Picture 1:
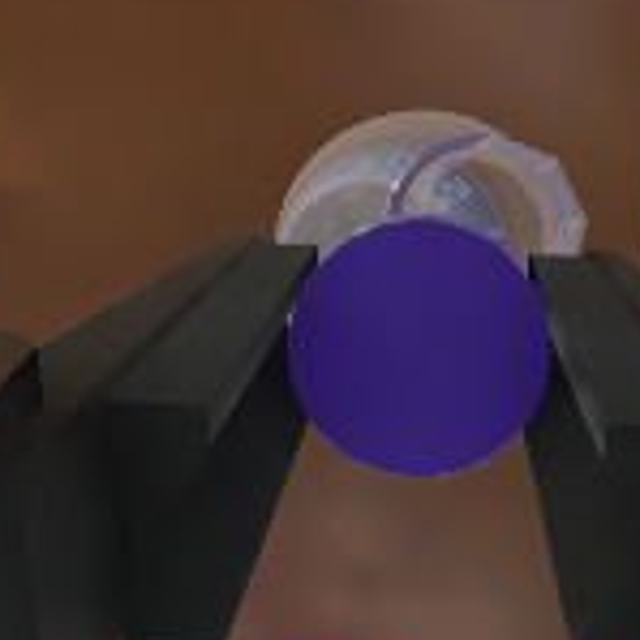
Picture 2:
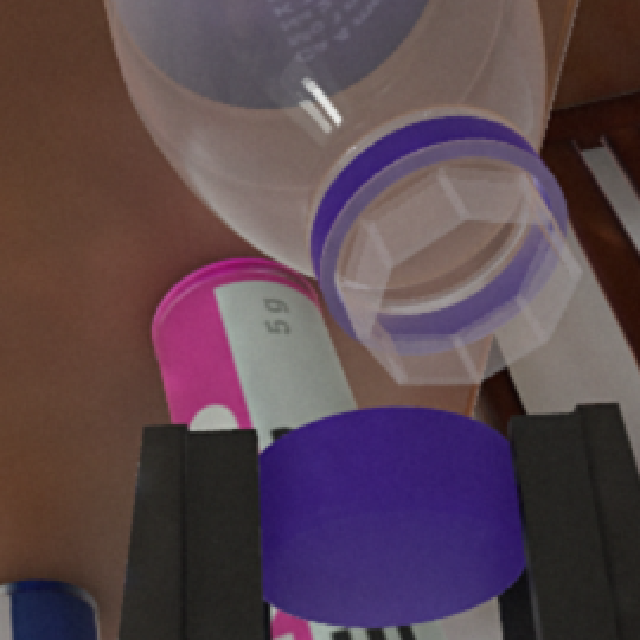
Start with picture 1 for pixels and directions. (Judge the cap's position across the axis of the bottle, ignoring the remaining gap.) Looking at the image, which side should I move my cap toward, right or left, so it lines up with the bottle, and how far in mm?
Right, 14.1 mm
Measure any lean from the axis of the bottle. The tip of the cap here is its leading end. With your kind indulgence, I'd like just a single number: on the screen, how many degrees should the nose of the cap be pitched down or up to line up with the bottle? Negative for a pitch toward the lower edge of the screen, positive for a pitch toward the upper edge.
-8°
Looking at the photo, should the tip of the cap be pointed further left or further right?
It should be pointed further left.
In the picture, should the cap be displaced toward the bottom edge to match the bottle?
No
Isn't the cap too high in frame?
No
